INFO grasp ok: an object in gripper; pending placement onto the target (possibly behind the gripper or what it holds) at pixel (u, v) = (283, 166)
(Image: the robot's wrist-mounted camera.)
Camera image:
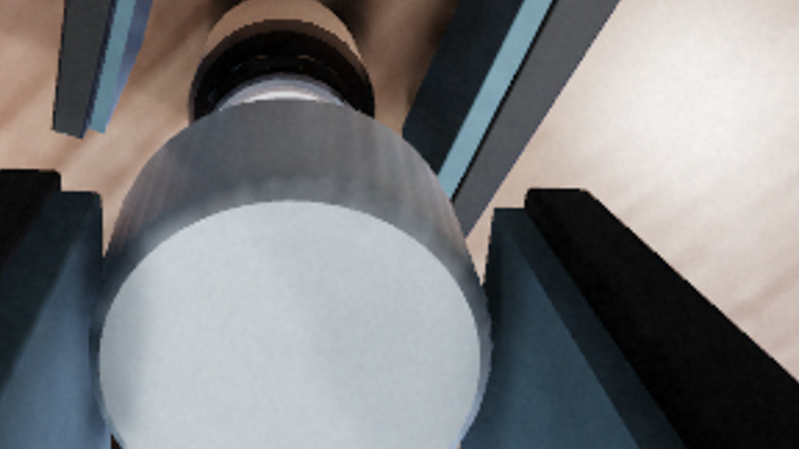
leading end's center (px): (285, 262)
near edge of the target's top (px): (280, 90)
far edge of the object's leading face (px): (291, 403)
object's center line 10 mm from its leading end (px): (287, 327)
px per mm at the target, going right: 9.1
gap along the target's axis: 31.4 mm
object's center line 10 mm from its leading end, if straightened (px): (287, 319)
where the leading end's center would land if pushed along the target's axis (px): (281, 148)
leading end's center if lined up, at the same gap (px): (288, 285)

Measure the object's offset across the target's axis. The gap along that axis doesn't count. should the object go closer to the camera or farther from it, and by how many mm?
farther from the camera, 2.1 mm

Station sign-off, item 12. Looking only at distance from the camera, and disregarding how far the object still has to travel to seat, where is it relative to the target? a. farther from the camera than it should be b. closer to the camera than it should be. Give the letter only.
b

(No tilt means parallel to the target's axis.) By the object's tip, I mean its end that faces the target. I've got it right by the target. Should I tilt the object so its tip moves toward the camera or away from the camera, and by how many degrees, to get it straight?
Tip away from the camera, 4°

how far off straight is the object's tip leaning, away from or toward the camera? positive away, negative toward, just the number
-4°

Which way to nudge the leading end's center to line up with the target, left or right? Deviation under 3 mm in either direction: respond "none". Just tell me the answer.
none
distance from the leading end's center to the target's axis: 2.1 mm
